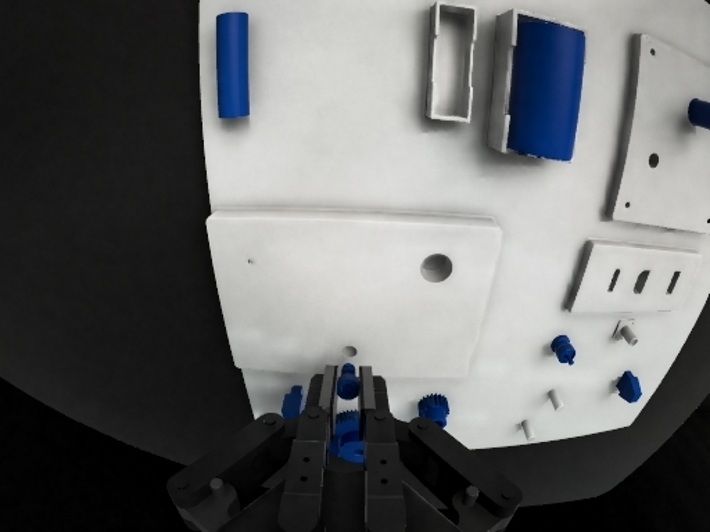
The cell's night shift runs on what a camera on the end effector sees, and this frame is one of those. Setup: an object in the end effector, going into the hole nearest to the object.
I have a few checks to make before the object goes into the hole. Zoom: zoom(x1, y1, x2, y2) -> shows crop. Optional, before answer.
zoom(260, 290, 400, 430)
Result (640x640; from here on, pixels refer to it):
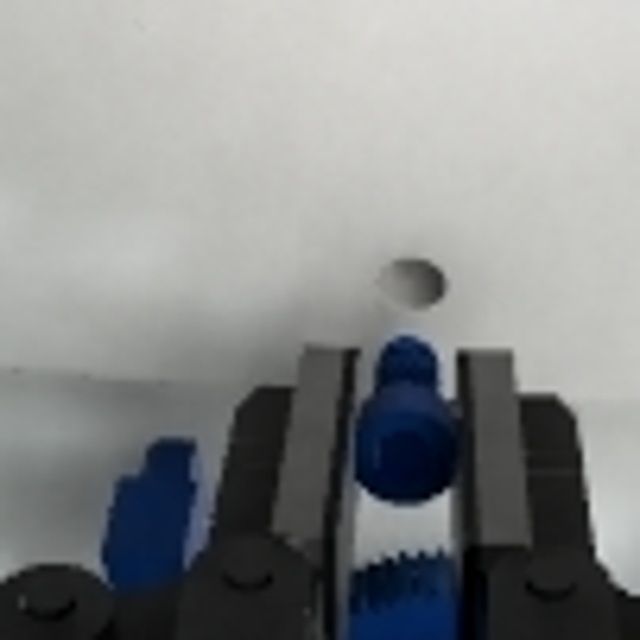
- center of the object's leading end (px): [408, 365]
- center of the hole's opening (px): [411, 285]
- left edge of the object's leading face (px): [376, 362]
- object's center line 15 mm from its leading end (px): [406, 412]
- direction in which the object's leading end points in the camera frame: [-0.01, -0.11, 0.99]
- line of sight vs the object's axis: 23°
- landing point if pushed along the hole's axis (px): [410, 332]
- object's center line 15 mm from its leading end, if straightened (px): [402, 449]
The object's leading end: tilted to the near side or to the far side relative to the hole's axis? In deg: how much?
22° to the far side
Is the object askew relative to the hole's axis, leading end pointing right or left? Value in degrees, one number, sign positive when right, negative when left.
-1
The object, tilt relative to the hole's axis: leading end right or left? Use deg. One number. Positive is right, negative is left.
-1
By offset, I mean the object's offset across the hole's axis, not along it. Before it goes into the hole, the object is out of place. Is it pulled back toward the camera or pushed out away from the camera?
Pushed out
